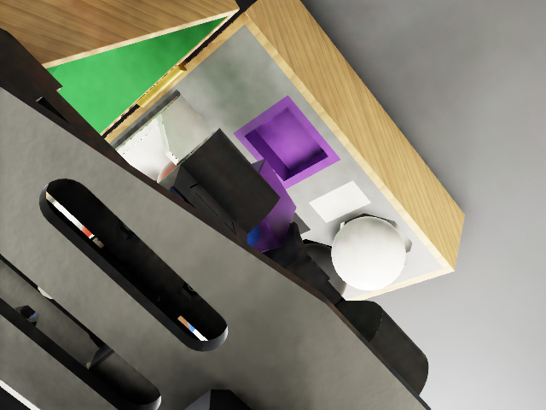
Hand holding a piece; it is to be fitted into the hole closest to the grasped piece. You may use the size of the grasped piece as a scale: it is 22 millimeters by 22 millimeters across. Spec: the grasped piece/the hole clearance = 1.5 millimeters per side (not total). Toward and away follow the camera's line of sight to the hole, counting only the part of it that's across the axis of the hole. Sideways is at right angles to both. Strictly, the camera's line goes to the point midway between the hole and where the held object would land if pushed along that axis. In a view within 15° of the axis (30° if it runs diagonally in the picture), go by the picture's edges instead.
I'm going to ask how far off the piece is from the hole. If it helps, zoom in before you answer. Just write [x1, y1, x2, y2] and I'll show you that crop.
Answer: [180, 80, 360, 260]
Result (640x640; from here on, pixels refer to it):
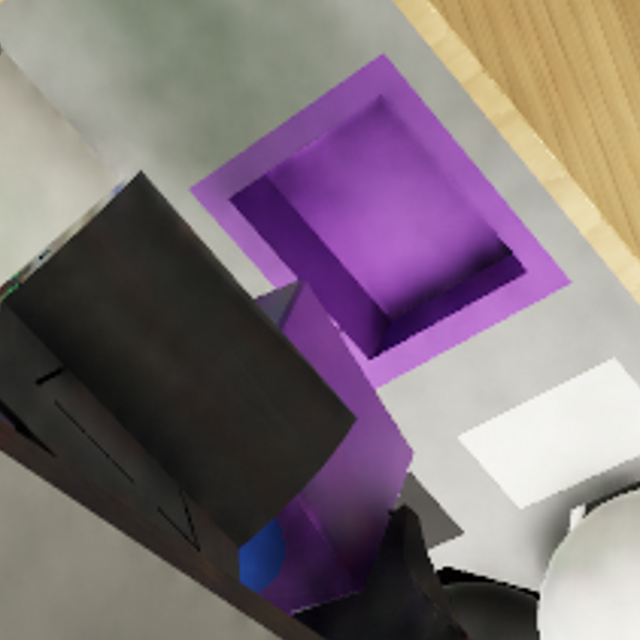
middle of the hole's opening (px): (375, 235)
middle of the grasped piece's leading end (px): (270, 401)
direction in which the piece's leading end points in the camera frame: [0.25, -0.57, 0.79]
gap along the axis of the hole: 30.9 mm
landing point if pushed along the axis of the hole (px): (378, 235)
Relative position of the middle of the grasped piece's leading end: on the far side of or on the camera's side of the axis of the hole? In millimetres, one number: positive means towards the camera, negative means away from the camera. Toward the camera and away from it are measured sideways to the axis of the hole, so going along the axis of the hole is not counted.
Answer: 0.2
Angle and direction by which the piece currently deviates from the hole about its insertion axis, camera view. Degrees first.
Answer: 10° clockwise
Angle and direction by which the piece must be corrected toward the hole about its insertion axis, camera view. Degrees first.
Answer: 10° counterclockwise
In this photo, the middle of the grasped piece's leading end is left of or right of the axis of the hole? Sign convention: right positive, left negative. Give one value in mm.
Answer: 0.3
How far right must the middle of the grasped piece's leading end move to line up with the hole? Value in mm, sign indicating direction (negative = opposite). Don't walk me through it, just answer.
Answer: -0.3
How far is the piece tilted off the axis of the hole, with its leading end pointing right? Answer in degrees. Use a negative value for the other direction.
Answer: -4
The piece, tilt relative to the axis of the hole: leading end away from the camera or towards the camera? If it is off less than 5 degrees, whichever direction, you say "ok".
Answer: away
